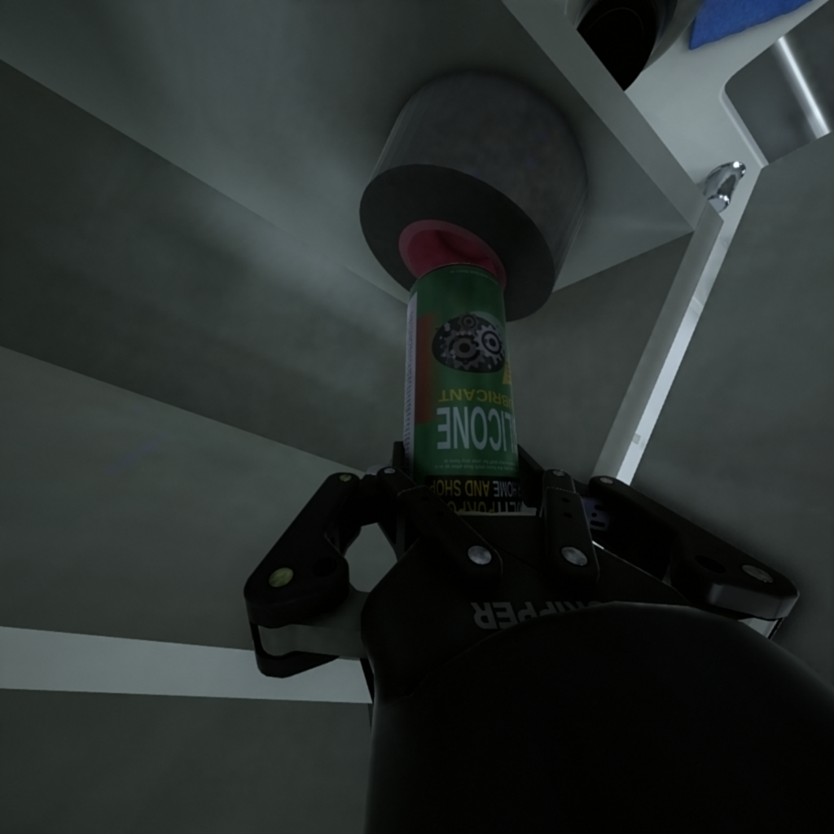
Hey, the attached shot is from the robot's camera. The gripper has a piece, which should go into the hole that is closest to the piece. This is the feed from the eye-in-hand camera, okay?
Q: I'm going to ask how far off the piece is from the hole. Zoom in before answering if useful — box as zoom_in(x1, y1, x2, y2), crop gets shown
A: zoom_in(170, 130, 600, 560)
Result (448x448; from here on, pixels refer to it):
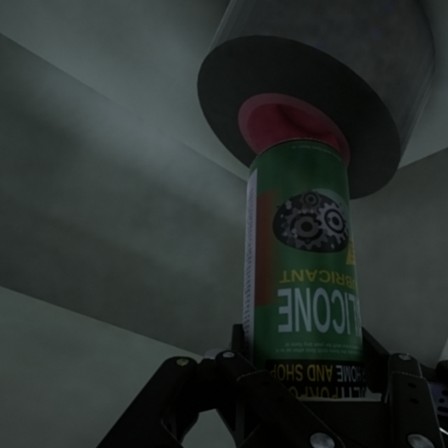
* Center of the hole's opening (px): (292, 145)
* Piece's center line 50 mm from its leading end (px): (297, 242)
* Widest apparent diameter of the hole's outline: 102 px
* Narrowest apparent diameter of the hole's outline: 60 px
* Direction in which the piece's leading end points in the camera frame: [0.02, -0.96, 0.28]
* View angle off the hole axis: 59 deg
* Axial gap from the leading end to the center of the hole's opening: 20 mm
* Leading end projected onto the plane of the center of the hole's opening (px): (307, 149)
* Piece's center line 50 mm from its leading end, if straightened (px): (266, 242)
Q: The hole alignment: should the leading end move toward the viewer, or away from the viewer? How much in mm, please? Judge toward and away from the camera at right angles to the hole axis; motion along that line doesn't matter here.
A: Away, 3 mm
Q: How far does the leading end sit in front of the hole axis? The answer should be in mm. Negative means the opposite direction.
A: +3
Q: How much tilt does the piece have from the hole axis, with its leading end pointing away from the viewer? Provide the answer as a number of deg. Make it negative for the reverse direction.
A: +18
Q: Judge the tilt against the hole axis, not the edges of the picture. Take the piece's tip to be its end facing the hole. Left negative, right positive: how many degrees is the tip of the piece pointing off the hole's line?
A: -20°
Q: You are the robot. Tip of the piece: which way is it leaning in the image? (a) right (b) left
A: b
